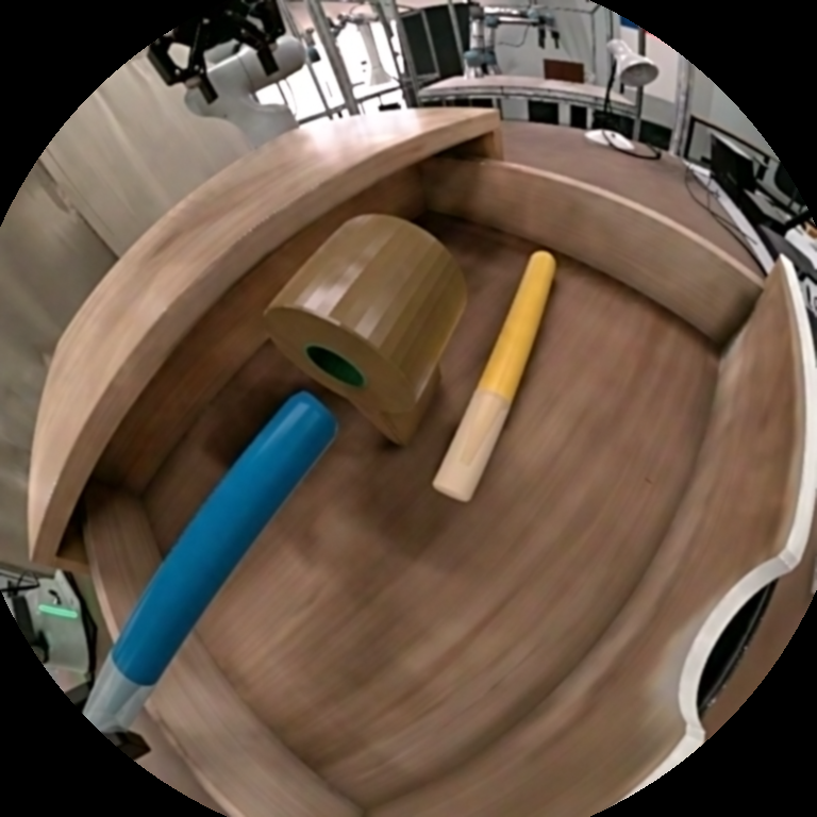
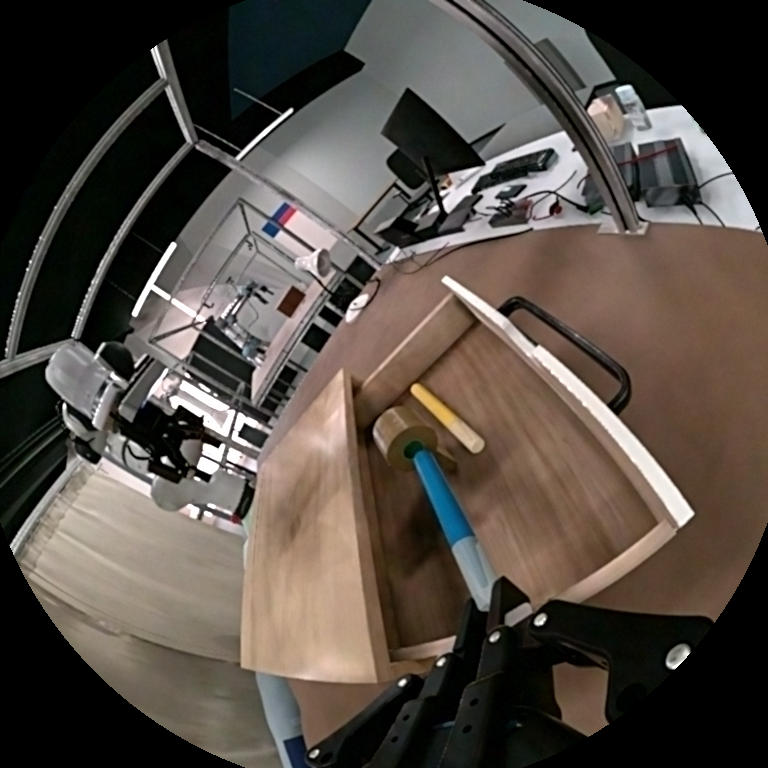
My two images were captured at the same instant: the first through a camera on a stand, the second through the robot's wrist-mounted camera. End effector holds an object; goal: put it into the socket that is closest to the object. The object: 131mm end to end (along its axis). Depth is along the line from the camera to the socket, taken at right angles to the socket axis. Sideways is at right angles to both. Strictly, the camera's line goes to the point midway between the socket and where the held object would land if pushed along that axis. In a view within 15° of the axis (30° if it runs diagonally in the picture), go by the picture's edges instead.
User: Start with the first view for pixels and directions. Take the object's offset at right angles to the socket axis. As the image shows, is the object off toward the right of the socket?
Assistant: Yes
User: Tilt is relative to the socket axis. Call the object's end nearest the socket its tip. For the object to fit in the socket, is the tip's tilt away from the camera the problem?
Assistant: Yes
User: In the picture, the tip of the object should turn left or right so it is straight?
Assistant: left
